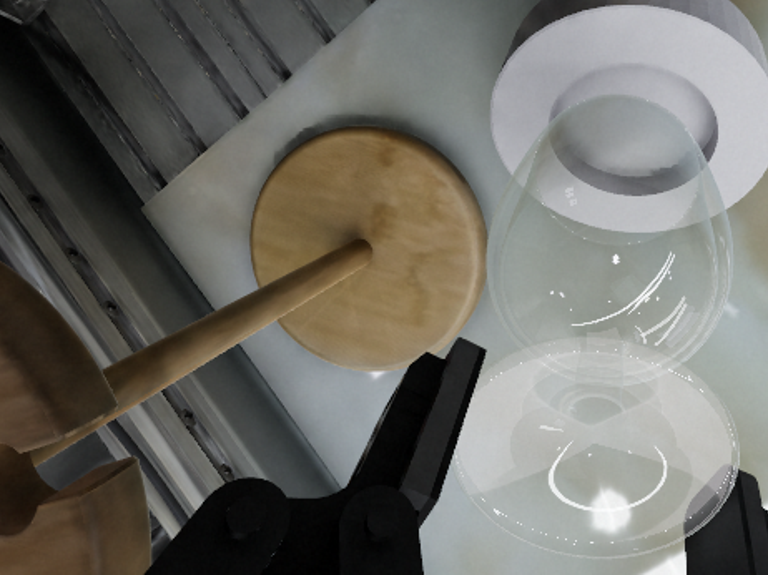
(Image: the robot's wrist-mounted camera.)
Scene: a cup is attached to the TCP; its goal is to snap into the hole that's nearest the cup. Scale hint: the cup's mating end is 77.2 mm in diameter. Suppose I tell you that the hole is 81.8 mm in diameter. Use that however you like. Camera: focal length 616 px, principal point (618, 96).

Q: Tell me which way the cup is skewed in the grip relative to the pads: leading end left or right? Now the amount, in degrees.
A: 0°

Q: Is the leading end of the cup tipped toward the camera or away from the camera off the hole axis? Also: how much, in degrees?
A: Away, 16°

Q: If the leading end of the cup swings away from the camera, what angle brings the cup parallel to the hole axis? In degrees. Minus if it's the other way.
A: -16

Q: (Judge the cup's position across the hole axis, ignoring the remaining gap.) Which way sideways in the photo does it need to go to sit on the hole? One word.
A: right

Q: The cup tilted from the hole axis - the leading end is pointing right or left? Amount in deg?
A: Left, 1°

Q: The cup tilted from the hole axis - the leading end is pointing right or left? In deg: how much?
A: Left, 1°

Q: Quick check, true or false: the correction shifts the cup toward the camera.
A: False

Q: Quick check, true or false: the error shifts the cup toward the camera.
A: True
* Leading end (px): (617, 173)
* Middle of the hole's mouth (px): (632, 134)
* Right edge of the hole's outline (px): (717, 141)
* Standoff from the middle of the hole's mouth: 34.2 mm
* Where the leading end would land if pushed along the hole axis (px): (621, 124)
